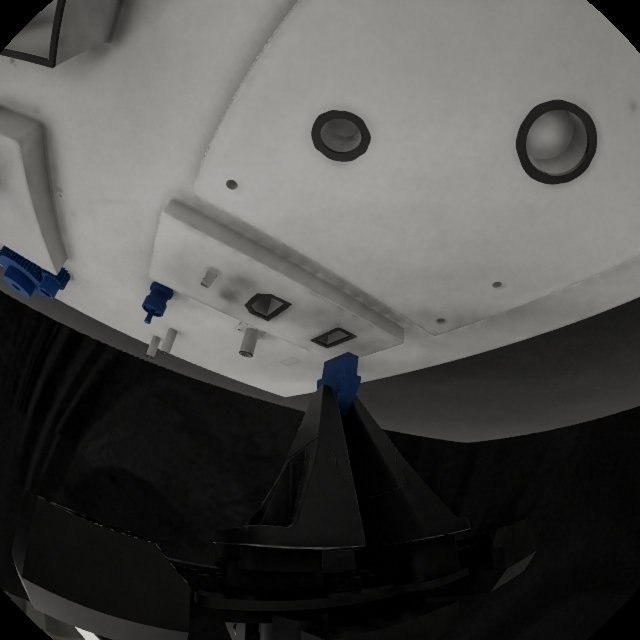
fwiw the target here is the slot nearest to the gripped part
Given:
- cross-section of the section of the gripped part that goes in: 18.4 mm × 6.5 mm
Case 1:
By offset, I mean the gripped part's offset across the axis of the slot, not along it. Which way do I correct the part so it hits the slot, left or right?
left
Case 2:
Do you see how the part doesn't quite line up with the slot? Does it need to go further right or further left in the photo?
It needs to go further left.
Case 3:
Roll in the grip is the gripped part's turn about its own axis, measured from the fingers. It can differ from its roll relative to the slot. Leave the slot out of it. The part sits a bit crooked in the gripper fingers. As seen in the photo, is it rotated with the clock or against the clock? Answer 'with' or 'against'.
with
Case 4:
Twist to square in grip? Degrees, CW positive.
-6.8°
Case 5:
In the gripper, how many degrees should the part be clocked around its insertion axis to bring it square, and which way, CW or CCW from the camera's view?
6.8° CCW
